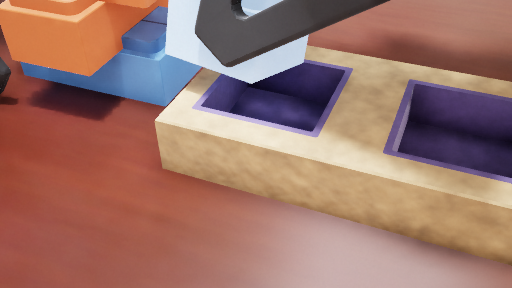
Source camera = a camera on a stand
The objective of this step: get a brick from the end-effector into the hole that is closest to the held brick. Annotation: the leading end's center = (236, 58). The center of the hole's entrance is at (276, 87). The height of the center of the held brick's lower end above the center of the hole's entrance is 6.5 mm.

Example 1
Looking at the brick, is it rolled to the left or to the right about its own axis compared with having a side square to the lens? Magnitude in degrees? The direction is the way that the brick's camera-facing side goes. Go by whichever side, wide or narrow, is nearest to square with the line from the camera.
32 degrees left
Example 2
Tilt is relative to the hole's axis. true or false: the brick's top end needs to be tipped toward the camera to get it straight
true
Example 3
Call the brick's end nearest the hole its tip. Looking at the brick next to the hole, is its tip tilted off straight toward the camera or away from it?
Its tip is tilted off toward the camera.
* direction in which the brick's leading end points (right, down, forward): [-0.14, 0.89, 0.43]
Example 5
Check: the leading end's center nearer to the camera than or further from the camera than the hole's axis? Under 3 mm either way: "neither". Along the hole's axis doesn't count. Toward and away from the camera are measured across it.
further
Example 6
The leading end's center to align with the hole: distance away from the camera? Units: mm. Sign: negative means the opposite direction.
-7
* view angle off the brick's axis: 73 degrees
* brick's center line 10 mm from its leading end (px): (240, 26)
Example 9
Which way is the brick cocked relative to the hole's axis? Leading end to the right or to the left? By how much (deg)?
9 degrees left
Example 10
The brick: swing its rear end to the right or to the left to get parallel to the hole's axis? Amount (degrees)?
9 degrees left
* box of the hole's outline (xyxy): [200, 51, 346, 132]
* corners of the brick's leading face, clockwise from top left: (164, 53), (224, 38), (303, 62), (251, 84)
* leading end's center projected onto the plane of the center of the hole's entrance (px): (237, 76)
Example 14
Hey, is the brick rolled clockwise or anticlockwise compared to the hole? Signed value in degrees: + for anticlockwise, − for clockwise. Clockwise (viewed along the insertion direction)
-10
